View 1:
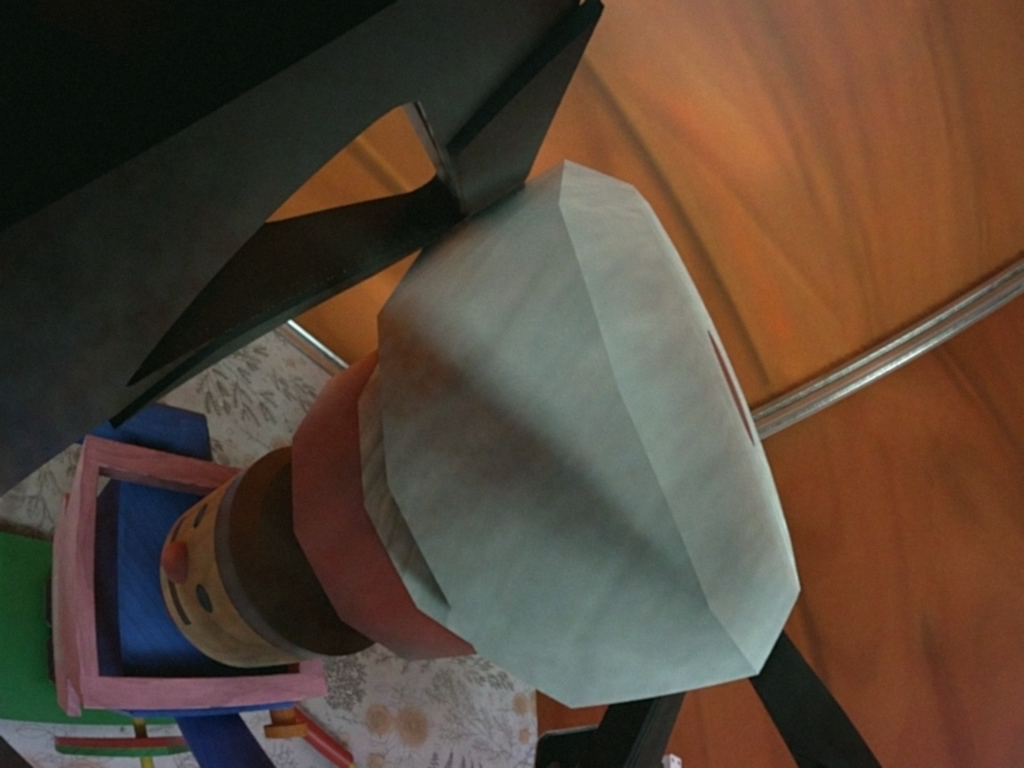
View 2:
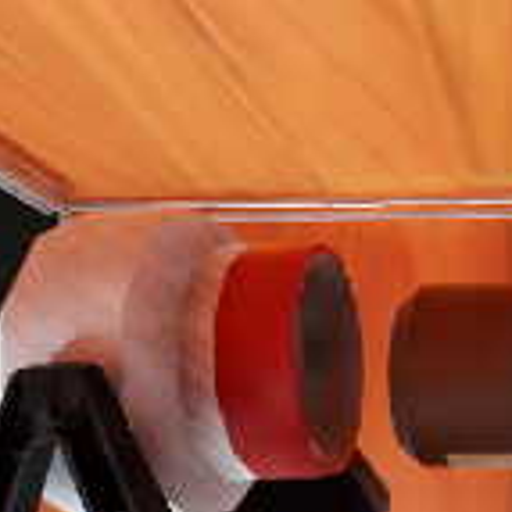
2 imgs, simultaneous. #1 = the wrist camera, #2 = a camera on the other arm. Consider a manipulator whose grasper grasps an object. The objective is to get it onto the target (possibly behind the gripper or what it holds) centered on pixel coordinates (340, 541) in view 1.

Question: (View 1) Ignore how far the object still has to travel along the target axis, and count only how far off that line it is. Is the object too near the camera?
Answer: No

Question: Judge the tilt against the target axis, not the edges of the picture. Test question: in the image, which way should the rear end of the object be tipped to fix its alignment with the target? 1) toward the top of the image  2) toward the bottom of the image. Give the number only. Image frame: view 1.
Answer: 1

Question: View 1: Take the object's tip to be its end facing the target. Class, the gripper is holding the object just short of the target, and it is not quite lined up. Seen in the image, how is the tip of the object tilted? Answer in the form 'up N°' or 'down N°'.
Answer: up 3°
